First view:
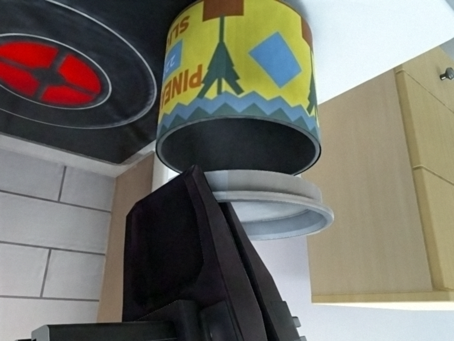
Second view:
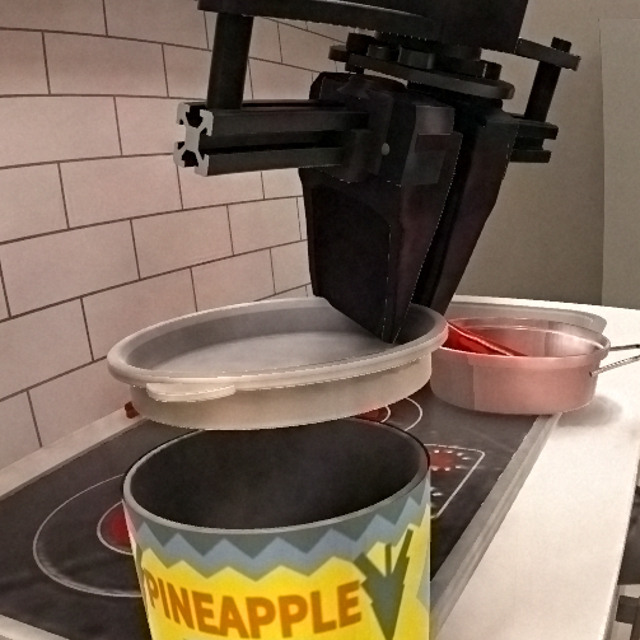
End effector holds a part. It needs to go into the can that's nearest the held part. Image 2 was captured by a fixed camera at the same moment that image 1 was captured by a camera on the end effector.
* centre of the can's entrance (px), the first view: (237, 156)
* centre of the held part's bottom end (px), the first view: (239, 198)
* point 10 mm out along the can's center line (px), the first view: (237, 181)
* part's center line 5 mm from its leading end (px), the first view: (239, 211)
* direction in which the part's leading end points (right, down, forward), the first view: [0.01, -0.93, 0.36]
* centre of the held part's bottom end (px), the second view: (280, 377)
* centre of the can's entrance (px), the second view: (273, 462)
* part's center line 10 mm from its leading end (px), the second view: (275, 327)
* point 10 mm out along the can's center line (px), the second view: (269, 415)
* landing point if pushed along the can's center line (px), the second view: (288, 461)
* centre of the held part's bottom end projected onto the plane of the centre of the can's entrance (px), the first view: (239, 153)

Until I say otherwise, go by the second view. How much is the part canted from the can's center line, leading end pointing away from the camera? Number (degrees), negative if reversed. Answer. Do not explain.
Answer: 1

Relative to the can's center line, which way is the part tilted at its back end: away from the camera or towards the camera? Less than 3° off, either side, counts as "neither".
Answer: neither

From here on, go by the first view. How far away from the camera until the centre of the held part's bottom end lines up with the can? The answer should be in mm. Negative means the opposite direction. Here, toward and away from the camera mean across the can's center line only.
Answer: 2.8

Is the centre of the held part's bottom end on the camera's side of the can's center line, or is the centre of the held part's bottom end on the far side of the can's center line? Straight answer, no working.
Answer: camera's side
